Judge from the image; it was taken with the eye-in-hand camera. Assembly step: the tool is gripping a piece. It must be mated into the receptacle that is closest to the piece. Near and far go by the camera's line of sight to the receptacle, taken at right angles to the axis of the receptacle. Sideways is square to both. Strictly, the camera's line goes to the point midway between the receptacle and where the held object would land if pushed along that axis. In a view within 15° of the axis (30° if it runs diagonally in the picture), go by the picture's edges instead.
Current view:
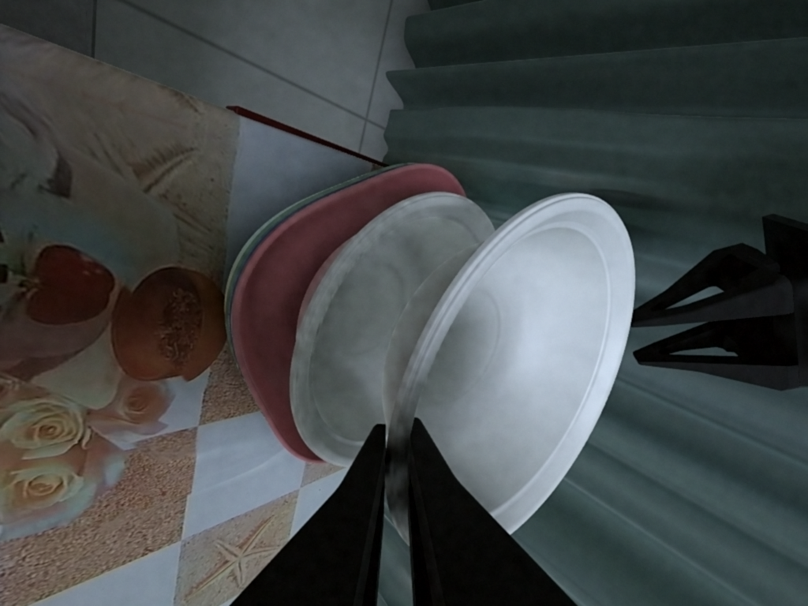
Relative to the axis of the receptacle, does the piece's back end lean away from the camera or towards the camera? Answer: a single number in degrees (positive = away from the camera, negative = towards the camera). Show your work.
If it were straight, the piece would be seen about 62° from end-on
It's seen about 53° from end-on
Its back end leans 62 - 53 = 9° towards the camera, so its leading end points away from the camera
Answer: -9

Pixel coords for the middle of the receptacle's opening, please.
(424, 340)

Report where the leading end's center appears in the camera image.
(457, 345)

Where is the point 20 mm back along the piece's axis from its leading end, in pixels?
(493, 363)

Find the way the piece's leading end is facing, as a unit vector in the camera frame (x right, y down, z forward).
[-0.62, -0.29, 0.73]

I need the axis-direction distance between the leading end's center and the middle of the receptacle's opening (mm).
17.4

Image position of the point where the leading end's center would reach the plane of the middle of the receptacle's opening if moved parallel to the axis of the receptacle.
(428, 329)

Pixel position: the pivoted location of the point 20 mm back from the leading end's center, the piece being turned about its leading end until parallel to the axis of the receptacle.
(495, 364)

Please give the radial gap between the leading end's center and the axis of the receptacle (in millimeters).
5.7
